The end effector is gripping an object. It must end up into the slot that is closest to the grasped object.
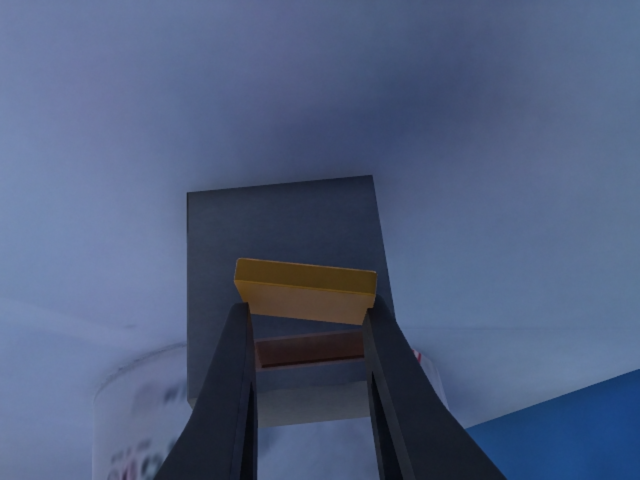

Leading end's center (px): (309, 309)
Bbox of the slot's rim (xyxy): [255, 330, 372, 368]
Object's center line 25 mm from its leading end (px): (305, 277)
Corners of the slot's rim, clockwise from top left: (255, 342), (369, 330), (372, 356), (256, 368)
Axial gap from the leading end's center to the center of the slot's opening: 23.9 mm
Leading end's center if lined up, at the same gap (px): (309, 307)
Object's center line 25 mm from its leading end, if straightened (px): (303, 252)
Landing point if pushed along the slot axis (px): (313, 351)
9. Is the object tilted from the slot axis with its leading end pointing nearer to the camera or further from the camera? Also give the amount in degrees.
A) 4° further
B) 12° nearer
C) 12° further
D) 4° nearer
C
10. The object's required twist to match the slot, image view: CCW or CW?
CCW
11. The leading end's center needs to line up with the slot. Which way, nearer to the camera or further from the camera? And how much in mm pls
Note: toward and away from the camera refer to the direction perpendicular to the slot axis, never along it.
Further, 0.4 mm
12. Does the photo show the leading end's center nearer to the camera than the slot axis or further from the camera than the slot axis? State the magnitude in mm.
Nearer, 0.4 mm
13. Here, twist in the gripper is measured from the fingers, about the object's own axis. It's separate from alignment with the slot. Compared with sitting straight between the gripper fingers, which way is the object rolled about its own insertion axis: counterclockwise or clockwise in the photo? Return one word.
clockwise
